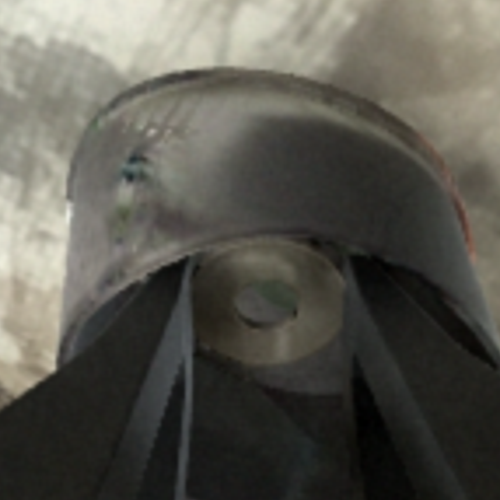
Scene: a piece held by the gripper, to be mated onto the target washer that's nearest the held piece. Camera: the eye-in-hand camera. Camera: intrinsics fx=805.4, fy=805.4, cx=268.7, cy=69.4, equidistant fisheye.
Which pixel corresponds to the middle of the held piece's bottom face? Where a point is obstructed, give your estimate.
(266, 298)
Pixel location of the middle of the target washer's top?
(312, 264)
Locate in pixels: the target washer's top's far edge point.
(302, 314)
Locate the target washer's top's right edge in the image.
(386, 277)
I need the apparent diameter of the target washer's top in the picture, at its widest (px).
150 px
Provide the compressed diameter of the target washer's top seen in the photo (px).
108 px
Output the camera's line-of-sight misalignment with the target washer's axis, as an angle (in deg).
43°
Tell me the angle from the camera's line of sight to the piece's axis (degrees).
38°
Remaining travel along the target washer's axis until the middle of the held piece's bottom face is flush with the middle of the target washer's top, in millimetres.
21.4 mm
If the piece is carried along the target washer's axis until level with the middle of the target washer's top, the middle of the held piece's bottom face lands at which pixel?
(286, 207)
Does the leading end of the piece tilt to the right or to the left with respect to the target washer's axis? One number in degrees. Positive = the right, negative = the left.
-9
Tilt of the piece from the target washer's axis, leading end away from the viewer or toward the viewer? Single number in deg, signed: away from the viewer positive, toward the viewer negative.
9
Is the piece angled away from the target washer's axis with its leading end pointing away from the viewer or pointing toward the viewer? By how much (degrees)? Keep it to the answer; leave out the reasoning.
away, 9°
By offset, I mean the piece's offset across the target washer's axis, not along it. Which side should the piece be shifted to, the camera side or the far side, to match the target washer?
The far side, 12.0 mm.
